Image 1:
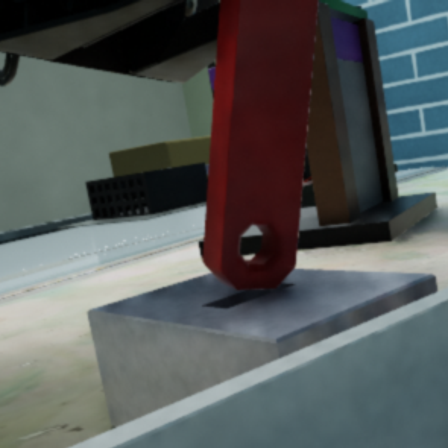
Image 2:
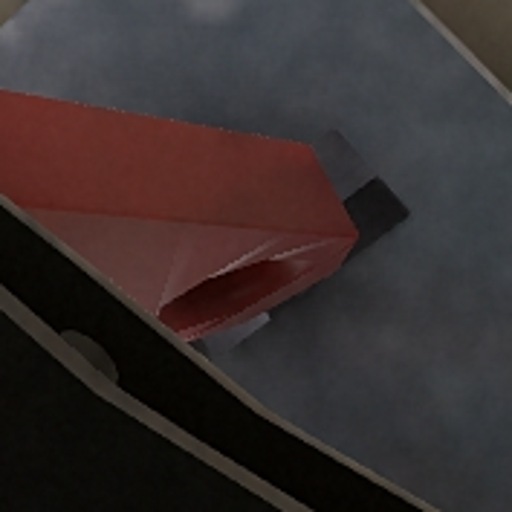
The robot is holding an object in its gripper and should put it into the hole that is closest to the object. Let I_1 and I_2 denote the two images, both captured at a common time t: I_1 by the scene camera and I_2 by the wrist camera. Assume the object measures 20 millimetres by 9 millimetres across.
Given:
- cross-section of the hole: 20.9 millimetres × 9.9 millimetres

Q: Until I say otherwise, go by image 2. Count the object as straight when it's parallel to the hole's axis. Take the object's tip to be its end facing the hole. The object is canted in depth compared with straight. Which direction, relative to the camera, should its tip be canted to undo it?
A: Away from the camera
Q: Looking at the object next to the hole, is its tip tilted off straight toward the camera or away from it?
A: Its tip is tilted off toward the camera.
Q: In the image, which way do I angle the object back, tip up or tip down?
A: Tip down
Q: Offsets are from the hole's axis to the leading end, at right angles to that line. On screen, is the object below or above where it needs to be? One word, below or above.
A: below
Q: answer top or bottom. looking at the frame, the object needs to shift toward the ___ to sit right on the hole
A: top
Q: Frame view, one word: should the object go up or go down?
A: up
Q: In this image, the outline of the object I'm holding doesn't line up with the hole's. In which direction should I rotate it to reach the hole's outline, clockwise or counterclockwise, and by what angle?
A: Counterclockwise, 9.6°.
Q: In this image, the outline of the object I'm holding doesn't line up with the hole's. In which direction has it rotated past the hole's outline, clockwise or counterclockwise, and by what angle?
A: Clockwise, 9.6°.
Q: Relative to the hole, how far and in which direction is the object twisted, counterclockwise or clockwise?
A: It's twisted 9.6° clockwise.
